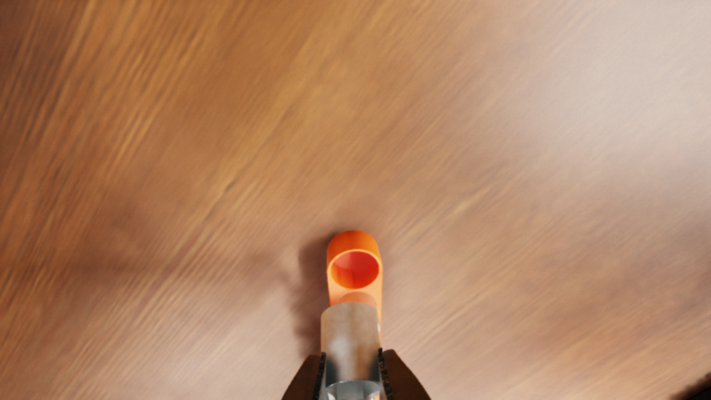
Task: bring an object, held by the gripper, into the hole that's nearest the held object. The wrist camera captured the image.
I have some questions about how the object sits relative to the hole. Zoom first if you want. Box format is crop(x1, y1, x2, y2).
crop(250, 170, 480, 400)
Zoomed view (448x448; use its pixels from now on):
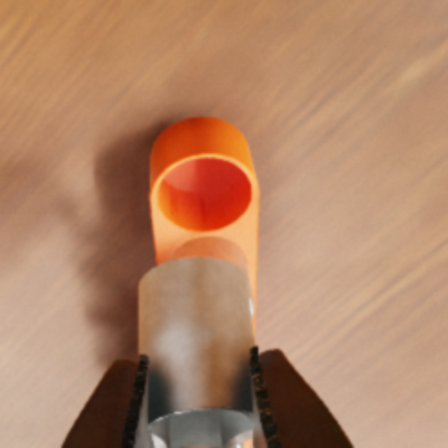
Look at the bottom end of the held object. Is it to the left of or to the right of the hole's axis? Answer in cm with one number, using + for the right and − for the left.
-0.3
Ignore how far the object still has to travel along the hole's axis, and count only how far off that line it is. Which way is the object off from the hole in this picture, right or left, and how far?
Left, 3 mm
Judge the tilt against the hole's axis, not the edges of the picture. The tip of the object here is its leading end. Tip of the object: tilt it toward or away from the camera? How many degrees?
Away, 14°
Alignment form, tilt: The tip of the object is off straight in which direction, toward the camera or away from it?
The tip is off straight by 14° toward the camera.
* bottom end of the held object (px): (192, 282)
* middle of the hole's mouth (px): (204, 195)
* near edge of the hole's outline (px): (201, 158)
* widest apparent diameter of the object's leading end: 108 px
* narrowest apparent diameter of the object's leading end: 56 px
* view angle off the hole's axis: 40 deg
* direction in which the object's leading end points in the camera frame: [-0.08, -0.68, 0.73]
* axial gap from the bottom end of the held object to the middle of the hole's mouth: 1.9 cm
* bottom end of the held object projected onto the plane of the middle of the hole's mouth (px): (186, 196)
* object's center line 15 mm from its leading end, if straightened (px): (199, 372)
